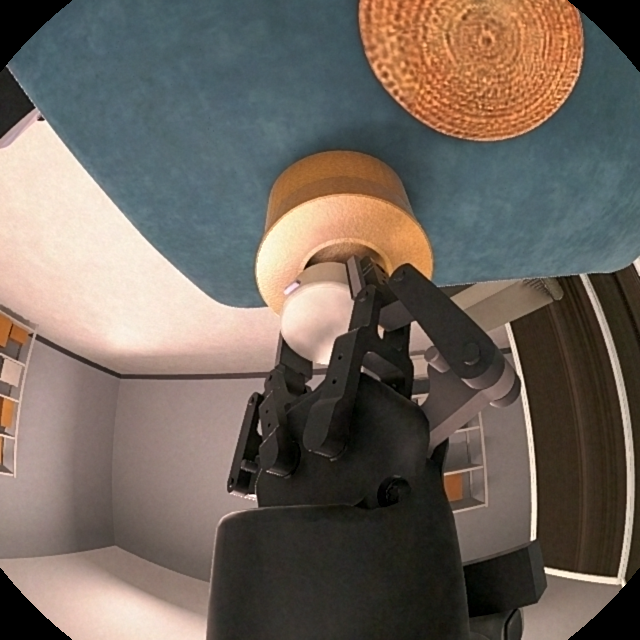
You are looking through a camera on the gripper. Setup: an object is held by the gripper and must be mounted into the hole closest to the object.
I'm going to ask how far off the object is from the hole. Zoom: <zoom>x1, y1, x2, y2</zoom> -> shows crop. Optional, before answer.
<zoom>210, 160, 420, 370</zoom>
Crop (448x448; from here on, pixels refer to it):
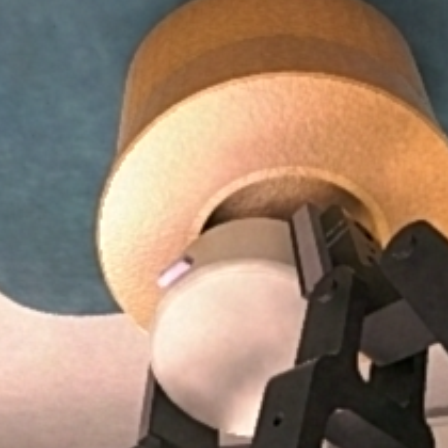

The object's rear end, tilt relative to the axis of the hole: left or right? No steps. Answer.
Left

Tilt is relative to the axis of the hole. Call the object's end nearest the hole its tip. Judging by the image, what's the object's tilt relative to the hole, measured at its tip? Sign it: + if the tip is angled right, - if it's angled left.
5.2°

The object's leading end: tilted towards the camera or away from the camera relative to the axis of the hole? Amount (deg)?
Away, 12.5°

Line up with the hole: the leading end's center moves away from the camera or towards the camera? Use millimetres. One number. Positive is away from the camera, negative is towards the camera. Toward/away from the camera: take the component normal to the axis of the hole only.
-6.0
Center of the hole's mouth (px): [289, 255]
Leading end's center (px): [260, 305]
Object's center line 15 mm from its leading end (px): [256, 334]
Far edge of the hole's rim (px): [292, 322]
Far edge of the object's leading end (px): [265, 380]
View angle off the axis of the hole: 38.3°
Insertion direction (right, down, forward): [0.00, -0.72, 0.69]
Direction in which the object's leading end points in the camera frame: [0.12, -0.56, 0.82]
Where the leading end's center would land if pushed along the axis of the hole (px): [259, 273]
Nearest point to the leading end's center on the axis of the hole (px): [292, 287]
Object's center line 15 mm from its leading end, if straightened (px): [262, 343]
